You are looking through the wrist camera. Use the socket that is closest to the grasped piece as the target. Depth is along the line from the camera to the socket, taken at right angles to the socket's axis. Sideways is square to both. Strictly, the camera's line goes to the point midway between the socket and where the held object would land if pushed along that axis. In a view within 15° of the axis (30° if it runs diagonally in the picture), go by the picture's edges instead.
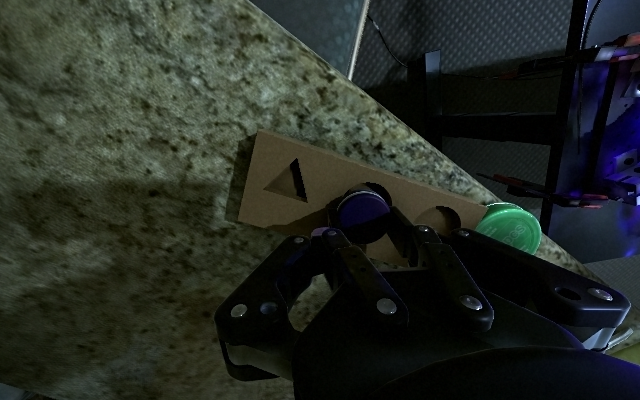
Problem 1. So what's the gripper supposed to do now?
Shift the grasped piece 5.7 mm right and 1.8 mm towards the camera. Then slide it straight in.
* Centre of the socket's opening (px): (365, 207)
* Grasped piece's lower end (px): (360, 213)
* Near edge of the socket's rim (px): (354, 185)
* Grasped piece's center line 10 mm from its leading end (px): (363, 218)
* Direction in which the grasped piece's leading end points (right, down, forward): [-0.02, -0.34, 0.94]
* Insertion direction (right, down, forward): [-0.02, -0.34, 0.94]
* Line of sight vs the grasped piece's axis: 26.3°
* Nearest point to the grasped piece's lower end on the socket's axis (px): (366, 208)
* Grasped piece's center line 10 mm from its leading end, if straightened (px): (363, 218)
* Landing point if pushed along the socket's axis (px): (360, 213)
